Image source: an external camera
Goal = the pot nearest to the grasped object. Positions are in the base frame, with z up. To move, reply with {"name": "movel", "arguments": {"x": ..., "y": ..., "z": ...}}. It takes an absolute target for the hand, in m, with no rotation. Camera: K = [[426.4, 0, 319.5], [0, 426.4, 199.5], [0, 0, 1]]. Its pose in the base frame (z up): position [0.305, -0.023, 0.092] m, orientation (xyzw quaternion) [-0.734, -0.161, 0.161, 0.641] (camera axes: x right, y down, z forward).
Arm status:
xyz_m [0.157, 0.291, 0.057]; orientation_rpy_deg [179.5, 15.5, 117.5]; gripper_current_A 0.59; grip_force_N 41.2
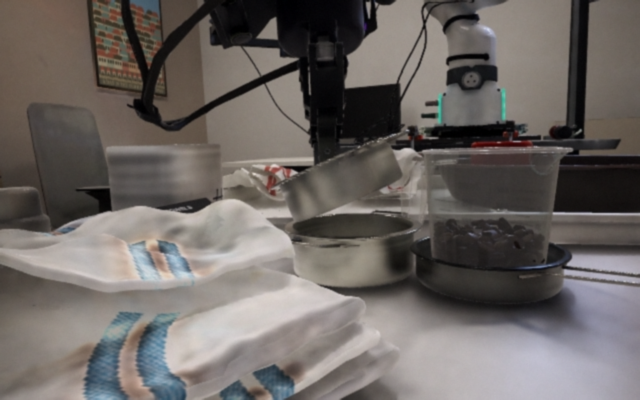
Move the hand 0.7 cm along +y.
{"name": "movel", "arguments": {"x": 0.157, "y": 0.298, "z": 0.057}}
